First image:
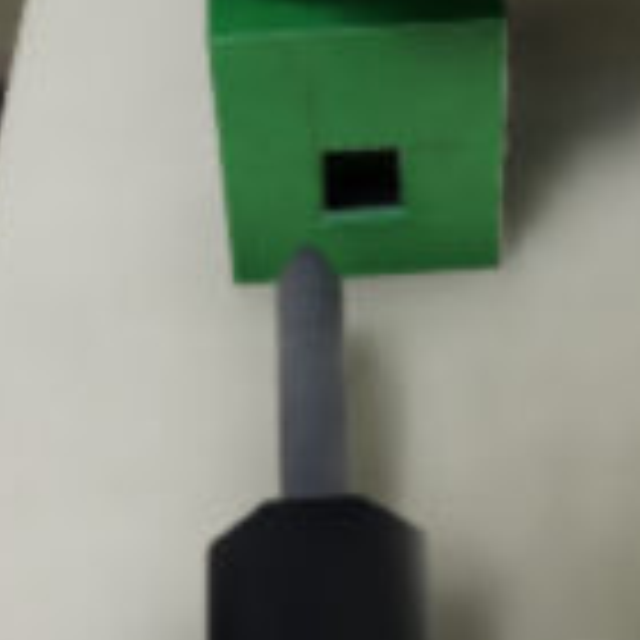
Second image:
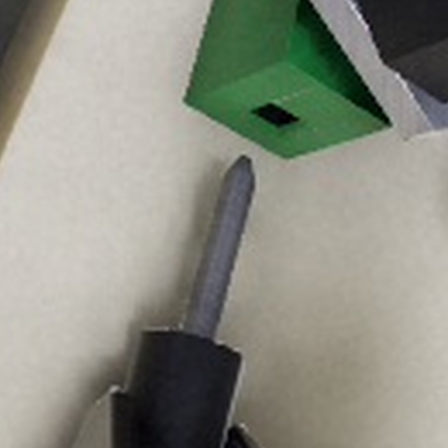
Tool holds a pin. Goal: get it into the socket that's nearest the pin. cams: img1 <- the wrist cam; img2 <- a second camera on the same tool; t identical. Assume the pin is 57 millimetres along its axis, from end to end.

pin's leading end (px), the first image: (307, 252)
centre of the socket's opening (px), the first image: (362, 184)
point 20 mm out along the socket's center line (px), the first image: (374, 366)
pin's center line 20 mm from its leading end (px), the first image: (315, 453)
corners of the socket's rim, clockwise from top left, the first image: (320, 156), (400, 149), (403, 211), (326, 217)
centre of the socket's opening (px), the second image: (274, 117)
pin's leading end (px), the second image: (245, 156)
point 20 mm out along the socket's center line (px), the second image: (244, 236)
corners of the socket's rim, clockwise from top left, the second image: (247, 114), (272, 103), (302, 121), (277, 131)
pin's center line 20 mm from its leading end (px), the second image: (211, 283)
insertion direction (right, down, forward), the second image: [0.25, -0.83, 0.51]
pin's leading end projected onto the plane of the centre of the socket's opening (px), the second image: (259, 102)
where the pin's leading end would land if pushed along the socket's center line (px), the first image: (304, 171)
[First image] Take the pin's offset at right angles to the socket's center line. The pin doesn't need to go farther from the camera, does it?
Yes, it does.
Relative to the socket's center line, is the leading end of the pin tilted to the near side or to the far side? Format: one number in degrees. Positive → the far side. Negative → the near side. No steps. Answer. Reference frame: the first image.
-0.8
